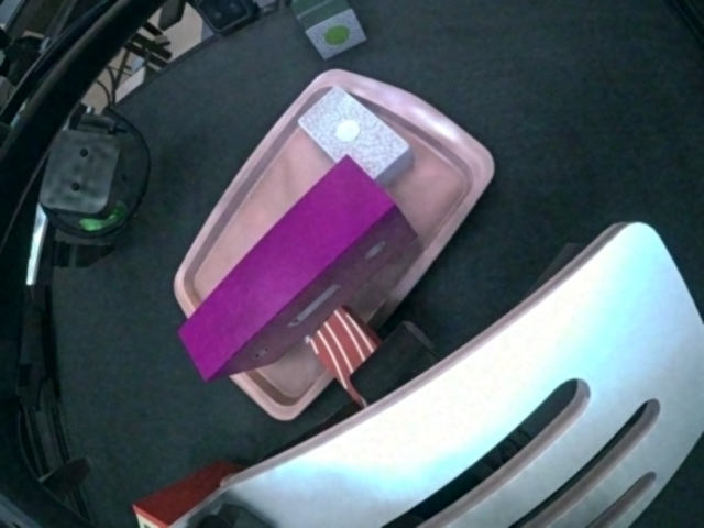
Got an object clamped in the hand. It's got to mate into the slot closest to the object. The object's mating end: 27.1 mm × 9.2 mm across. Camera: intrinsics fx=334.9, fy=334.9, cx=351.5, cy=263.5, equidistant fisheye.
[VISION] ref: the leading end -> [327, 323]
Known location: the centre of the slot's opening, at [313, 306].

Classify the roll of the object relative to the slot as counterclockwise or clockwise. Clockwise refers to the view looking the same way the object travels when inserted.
counterclockwise
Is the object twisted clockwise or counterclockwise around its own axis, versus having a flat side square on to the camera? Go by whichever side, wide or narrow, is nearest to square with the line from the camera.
counterclockwise
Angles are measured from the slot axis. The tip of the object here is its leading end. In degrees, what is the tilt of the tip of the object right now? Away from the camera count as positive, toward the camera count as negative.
+6°
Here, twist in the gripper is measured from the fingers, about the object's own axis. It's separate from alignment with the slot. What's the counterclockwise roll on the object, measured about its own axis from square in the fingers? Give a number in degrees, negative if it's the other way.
6
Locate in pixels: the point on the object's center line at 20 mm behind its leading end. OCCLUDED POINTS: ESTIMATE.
[353, 353]
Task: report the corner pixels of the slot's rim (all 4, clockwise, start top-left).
[290, 323], [329, 287], [337, 288], [299, 322]
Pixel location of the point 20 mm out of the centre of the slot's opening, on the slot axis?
[337, 337]
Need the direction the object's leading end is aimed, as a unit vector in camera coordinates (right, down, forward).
[-0.64, -0.66, 0.38]
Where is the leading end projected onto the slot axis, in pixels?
[327, 323]
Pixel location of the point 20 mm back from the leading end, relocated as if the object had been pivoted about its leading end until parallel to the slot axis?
[351, 355]
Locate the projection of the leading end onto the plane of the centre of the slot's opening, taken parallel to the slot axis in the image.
[314, 306]
